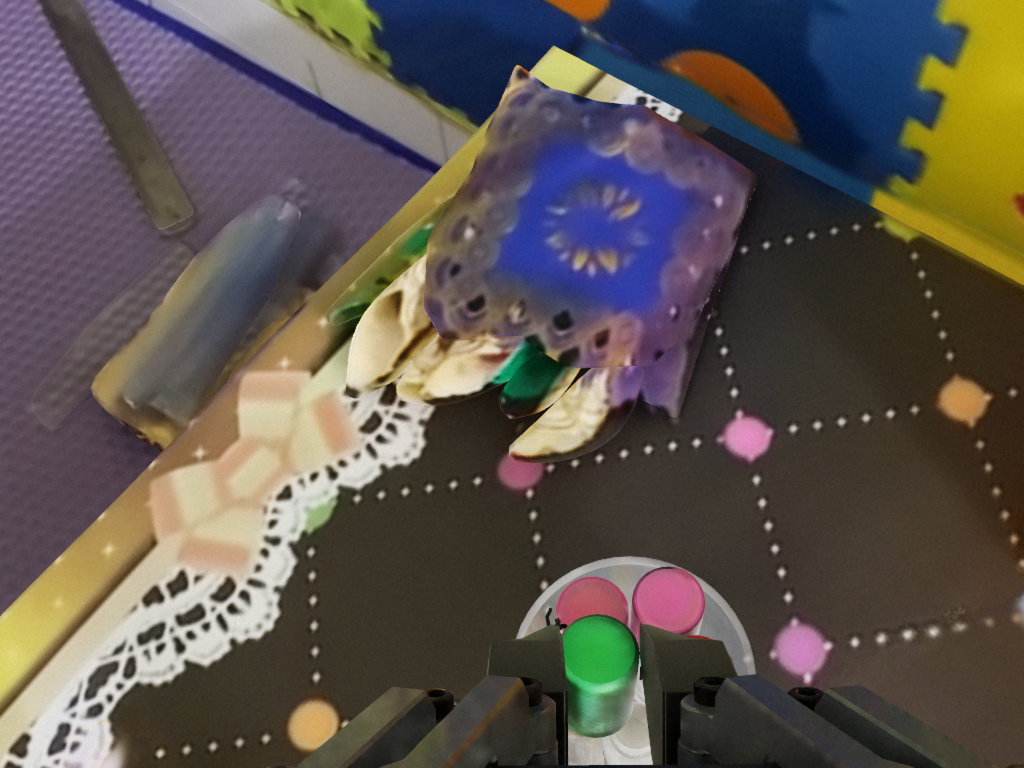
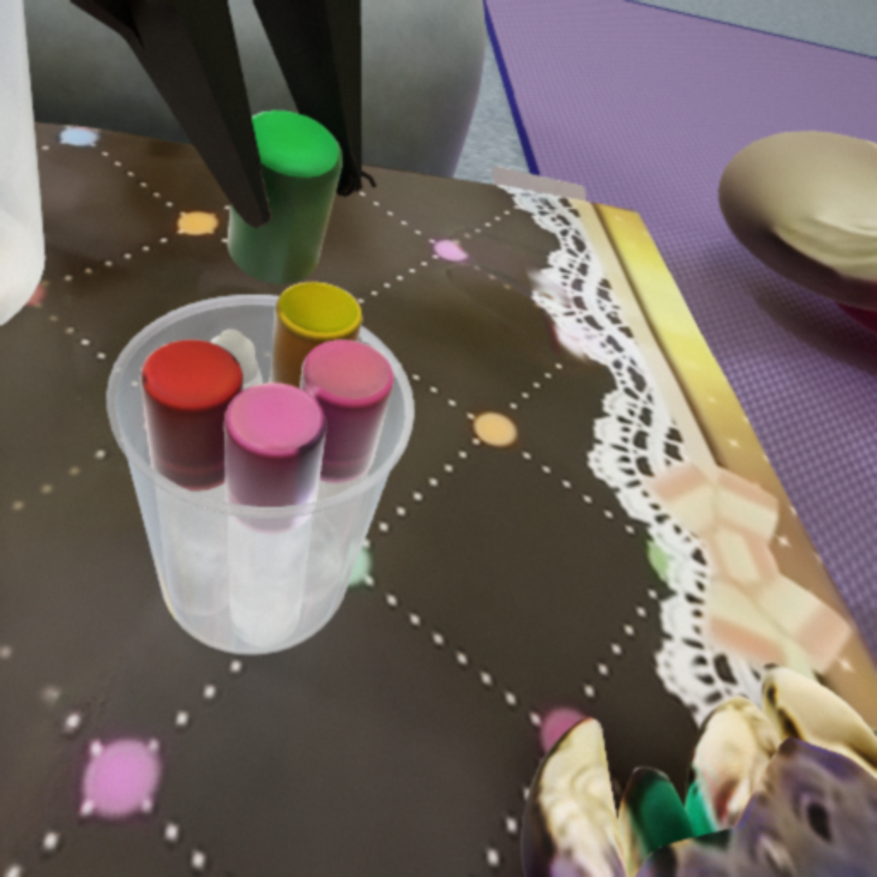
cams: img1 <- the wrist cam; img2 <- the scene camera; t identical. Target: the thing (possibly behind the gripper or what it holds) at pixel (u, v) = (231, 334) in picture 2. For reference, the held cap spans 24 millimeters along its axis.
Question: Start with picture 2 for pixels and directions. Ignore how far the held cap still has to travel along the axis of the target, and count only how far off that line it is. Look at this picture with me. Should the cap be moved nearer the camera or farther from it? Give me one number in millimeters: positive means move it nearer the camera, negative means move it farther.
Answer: +5.3 mm
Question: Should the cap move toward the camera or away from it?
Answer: toward
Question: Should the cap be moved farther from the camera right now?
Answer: No
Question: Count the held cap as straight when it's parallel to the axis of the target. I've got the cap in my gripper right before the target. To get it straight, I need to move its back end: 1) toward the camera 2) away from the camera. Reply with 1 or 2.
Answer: 2
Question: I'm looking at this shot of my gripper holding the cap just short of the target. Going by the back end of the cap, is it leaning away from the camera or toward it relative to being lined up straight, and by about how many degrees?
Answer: Toward the camera, 11°
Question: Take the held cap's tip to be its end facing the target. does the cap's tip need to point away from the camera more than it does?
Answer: no
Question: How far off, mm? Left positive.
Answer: -7.1 mm
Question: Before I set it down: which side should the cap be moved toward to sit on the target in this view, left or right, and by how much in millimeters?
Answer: Left, 7.1 millimeters
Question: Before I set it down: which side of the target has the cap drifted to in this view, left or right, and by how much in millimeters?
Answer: Right, 7.1 millimeters
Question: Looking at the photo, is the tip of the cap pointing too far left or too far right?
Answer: It's pointing too far left.
